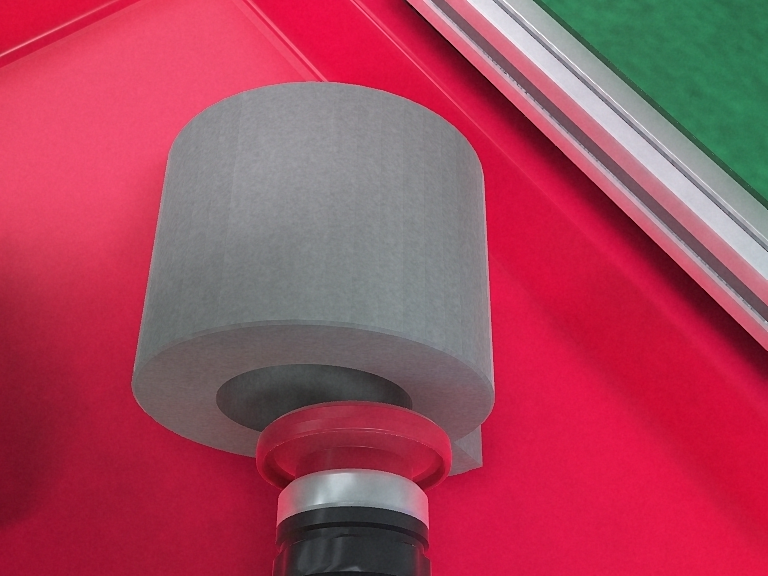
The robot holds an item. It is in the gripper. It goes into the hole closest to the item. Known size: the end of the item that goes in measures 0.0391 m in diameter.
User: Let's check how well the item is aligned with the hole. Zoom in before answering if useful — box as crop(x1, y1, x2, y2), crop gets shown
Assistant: crop(150, 106, 620, 576)
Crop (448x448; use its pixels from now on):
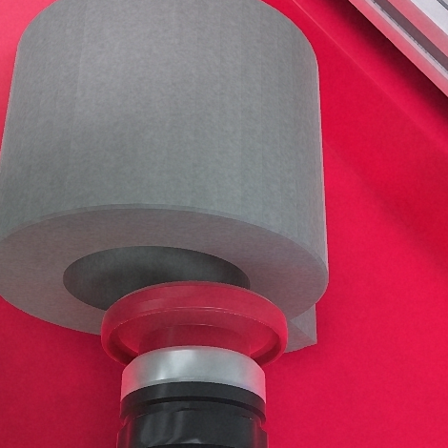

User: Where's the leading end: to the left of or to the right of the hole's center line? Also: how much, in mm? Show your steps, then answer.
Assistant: Leading end at (194, 311), hole at (157, 285)
Gap along the axis ≈ 6.4 mm
Pushed straight in, it lands at (195, 283)
Its miss has a component of 38.7 px to the right
Scale that way ≈ 4.58 px/mm
Offset = 38.7 / 4.58 = 8.4 mm
Answer: right, 8.4 mm

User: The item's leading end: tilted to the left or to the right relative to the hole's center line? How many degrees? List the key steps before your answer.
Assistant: Leading end at (194, 311)
20 mm back along its center line: (193, 402)
If it were straight, that would be at (192, 404)
The difference has a component of 1.0 px to the right
At about 4.94 px/mm, that's 1.0 / 4.94 = 0.2 mm
Its rear end leans asin(0.2 / 20) = 1° that way, so its leading end points to the left
Answer: left, 1°

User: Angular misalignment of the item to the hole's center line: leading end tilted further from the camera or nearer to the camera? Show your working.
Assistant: If it were straight, the item would be seen about 69° from end-on
It's seen about 66° from end-on
Its rear end leans 69 - 66 = 3° nearer to the camera, so its leading end points further from the camera
Answer: further

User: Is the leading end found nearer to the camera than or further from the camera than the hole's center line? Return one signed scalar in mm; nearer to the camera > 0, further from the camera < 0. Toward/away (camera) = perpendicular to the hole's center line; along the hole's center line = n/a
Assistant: 2.0

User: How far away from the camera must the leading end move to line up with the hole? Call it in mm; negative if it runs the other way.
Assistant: 2.0
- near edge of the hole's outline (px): (156, 246)
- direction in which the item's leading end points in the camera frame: [0.00, -0.84, 0.55]
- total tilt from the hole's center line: 4°
